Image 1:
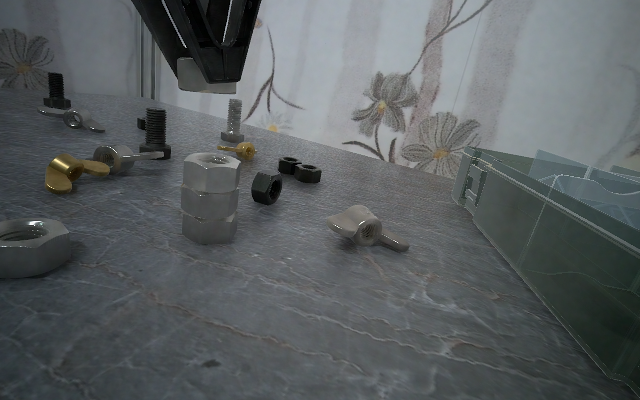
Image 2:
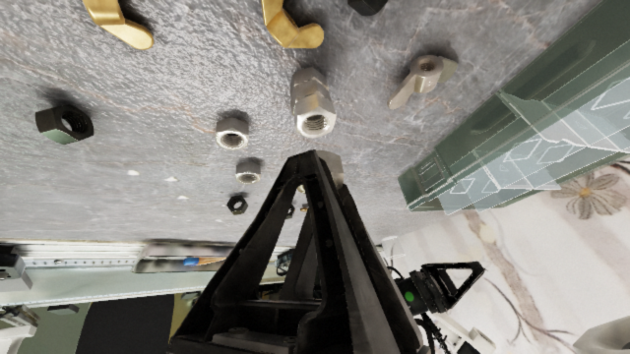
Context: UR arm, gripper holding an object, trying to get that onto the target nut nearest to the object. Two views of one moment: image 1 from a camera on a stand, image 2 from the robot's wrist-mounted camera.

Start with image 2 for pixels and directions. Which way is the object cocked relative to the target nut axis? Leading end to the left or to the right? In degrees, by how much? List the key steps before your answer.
Leading end at [317, 164]
10 mm back along its center line: [319, 180]
If it were straight, that would be at [321, 180]
The difference has a component of 1.6 px to the left
At about 1.98 px/mm, that's 1.6 / 1.98 = 0.8 mm
Its back end leans asin(0.8 / 10) = 5° that way, so its leading end points to the right
Answer: Right, 5°

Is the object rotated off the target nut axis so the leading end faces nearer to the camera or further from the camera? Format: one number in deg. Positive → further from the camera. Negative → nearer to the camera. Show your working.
If it were straight, the object would be seen about 56° from end-on
It's seen about 55° from end-on
Its back end leans 56 - 55 = 1° nearer to the camera, so its leading end points further from the camera
Answer: 1
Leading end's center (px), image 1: [208, 92]
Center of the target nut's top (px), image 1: [214, 158]
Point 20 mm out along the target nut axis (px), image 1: [217, 115]
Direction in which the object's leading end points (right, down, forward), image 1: [-0.08, 0.95, 0.31]
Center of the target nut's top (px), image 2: [316, 125]
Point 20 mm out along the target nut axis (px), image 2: [322, 150]
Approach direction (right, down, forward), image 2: [-0.17, -0.85, 0.50]
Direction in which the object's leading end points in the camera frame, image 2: [-0.09, -0.85, 0.53]
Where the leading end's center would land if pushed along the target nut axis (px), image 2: [308, 124]
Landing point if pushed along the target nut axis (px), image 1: [204, 156]

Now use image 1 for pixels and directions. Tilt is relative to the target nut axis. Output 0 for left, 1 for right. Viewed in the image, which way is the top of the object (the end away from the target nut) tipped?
0

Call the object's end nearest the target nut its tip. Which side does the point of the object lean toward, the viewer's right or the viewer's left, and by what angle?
The viewer's right, 5°
